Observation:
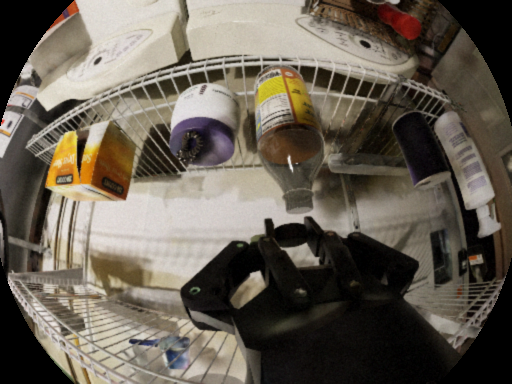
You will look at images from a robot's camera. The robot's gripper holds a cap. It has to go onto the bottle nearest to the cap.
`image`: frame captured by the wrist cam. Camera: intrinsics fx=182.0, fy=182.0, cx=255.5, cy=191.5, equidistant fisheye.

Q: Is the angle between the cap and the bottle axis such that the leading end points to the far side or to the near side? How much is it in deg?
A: far side, 12°
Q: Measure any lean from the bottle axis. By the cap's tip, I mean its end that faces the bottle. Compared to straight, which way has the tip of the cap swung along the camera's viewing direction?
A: Away from the camera
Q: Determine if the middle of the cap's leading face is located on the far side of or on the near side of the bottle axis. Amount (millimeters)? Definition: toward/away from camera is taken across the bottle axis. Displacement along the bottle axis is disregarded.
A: Unclear from this view: somewhere between 2.0 mm to the near side and 12.0 mm to the far side. I'd look again from closer, or from another side.
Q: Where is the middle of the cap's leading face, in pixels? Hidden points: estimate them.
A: (289, 229)
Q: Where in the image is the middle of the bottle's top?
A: (299, 211)
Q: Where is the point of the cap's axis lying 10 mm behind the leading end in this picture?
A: (291, 240)
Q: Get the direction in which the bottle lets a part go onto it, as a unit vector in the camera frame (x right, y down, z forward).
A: [-0.02, -0.93, 0.37]
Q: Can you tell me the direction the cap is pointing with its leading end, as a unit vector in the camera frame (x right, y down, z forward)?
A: [-0.04, -0.83, 0.56]
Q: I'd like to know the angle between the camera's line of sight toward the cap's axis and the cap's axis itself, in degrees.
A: 69°
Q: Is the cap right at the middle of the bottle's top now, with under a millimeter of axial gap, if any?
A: no
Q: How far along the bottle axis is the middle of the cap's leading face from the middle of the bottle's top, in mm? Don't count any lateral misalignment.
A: 14.5 mm
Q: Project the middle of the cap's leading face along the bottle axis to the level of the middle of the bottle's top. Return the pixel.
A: (288, 214)
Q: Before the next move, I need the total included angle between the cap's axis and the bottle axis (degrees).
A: 12°
